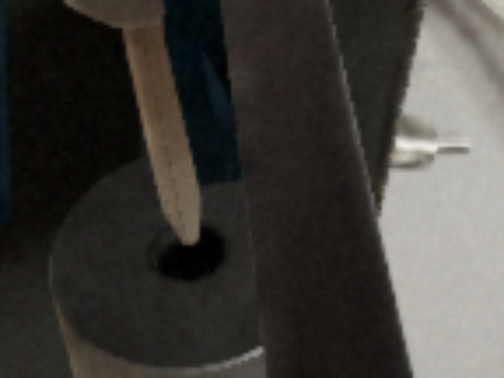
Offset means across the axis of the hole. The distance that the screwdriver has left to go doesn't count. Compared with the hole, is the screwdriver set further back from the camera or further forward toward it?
Further forward
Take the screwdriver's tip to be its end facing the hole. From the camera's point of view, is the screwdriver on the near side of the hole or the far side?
The near side.
